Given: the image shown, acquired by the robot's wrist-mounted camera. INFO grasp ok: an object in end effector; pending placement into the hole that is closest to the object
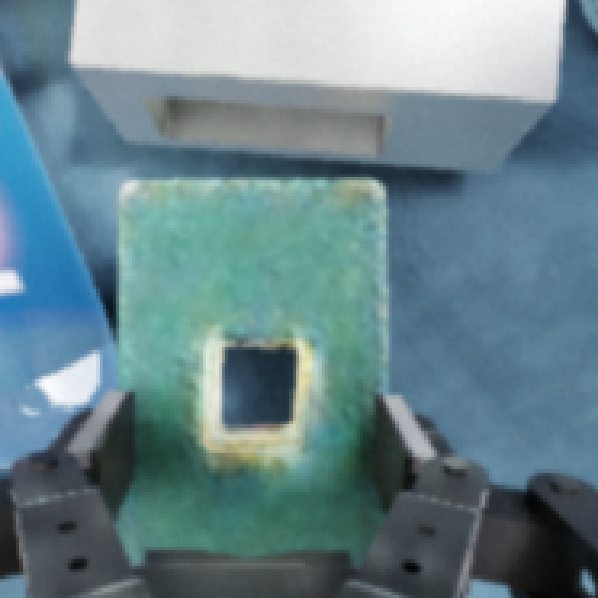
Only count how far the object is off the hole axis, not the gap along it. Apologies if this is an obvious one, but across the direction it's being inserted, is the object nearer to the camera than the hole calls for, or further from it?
nearer
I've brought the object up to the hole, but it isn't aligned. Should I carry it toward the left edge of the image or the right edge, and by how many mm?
The right edge, 2 mm
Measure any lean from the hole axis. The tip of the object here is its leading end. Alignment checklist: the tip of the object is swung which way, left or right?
left
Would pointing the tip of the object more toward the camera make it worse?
Yes
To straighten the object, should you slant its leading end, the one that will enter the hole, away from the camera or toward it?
away
